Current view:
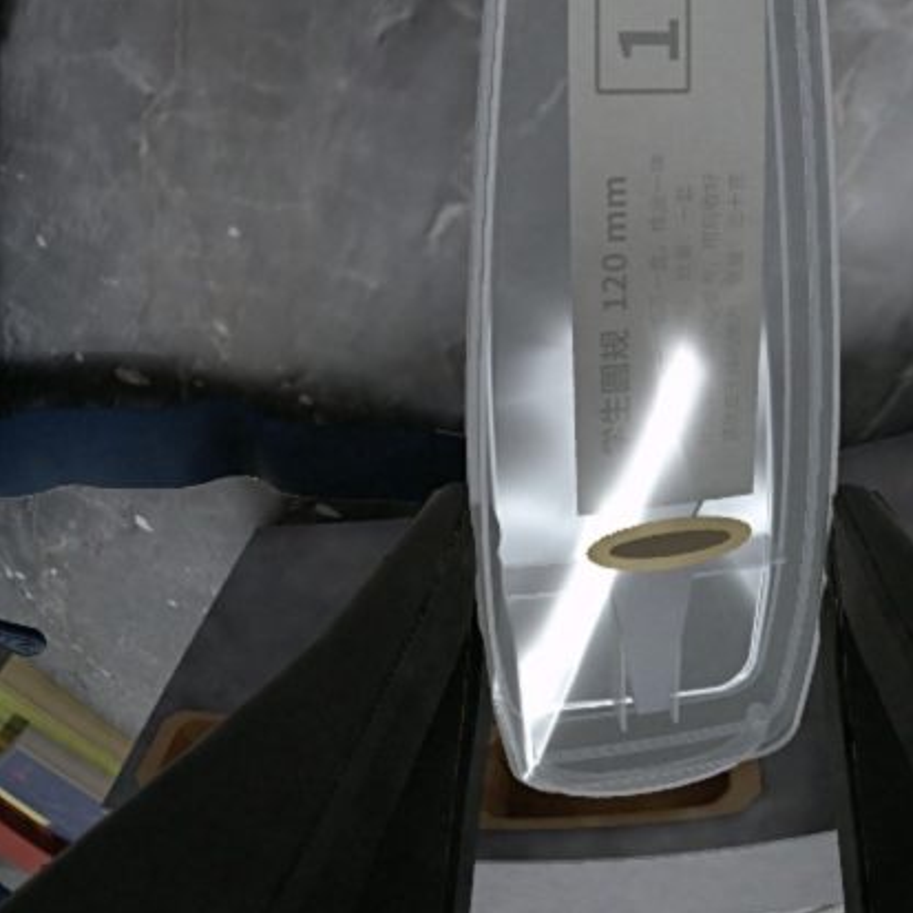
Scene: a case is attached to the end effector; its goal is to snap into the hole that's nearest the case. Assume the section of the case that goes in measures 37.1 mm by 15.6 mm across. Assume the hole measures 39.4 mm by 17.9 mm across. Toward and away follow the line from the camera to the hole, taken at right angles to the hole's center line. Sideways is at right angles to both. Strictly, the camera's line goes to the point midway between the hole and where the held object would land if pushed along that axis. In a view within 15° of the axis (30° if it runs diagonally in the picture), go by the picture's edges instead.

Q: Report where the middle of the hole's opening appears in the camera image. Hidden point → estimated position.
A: (602, 769)
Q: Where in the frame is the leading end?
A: (649, 785)
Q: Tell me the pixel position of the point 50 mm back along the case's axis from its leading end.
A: (652, 519)
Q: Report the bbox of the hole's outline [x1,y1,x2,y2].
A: [476, 711, 731, 818]
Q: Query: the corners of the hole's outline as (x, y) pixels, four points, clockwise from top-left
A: (491, 733), (724, 711), (731, 802), (476, 818)
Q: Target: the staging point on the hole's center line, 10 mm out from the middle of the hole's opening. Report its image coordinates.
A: (585, 737)
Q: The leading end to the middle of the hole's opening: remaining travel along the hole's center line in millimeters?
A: 2.7 mm
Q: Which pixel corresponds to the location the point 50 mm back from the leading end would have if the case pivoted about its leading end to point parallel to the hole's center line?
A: (553, 571)
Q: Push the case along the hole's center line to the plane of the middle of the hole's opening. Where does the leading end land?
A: (653, 793)
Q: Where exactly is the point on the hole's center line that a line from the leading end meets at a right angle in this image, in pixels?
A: (598, 761)
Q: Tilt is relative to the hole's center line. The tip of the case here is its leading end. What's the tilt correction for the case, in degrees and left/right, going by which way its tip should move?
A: 15.5° right
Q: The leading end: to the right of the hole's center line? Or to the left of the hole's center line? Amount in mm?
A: Right, 5.3 mm
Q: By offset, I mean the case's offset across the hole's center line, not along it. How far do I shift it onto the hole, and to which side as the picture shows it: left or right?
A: 5.3 mm to the left
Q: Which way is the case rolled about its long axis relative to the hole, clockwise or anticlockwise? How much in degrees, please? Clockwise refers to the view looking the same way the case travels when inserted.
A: Anticlockwise, 15.3°
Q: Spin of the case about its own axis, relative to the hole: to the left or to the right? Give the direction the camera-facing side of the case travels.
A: Right
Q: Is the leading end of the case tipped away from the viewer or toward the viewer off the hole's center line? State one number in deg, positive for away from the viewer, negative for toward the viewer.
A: -5.1
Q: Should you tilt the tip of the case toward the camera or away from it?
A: away
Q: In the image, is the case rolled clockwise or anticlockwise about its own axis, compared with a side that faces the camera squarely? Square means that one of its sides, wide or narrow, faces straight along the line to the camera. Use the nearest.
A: Anticlockwise
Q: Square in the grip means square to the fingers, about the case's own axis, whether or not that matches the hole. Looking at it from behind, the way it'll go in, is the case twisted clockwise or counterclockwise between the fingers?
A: counterclockwise
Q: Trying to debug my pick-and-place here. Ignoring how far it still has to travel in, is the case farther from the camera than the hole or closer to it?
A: Closer
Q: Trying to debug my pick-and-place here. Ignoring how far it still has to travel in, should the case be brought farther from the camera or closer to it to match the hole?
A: Farther
